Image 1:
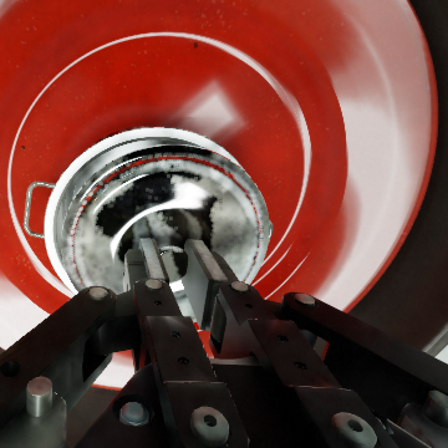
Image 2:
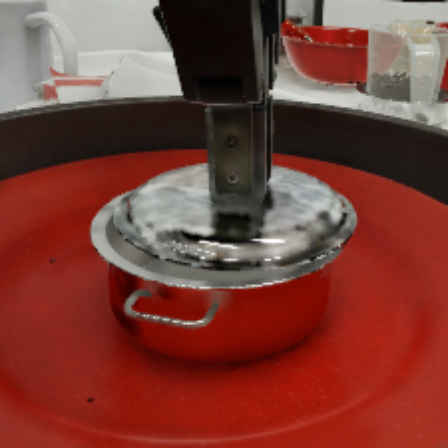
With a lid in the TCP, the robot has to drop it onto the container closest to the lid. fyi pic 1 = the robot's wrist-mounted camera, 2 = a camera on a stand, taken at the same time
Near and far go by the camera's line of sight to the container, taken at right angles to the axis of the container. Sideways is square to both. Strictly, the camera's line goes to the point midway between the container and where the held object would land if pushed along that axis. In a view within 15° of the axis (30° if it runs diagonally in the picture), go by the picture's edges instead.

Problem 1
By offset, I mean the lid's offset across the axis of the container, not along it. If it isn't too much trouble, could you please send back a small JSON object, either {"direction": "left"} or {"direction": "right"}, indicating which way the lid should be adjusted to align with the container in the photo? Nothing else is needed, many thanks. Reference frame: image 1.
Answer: {"direction": "left"}
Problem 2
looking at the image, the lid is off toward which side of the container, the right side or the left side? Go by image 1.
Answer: the right side
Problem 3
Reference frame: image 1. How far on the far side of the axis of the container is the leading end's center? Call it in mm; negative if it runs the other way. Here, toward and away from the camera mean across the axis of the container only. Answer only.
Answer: 7.1
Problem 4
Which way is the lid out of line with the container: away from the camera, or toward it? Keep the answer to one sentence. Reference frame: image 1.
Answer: It is out of line away from the camera.
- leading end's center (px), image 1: (163,246)
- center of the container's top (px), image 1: (149,234)
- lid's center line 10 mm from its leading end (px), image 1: (167,256)
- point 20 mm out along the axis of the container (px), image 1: (156,256)
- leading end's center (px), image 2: (238,211)
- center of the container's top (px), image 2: (223,220)
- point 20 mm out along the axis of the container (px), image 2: (223,174)
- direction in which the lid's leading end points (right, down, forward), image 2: [-0.06, 0.92, 0.38]
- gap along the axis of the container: 1.4 mm
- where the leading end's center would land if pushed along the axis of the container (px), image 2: (238,214)
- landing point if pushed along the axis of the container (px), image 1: (162,244)
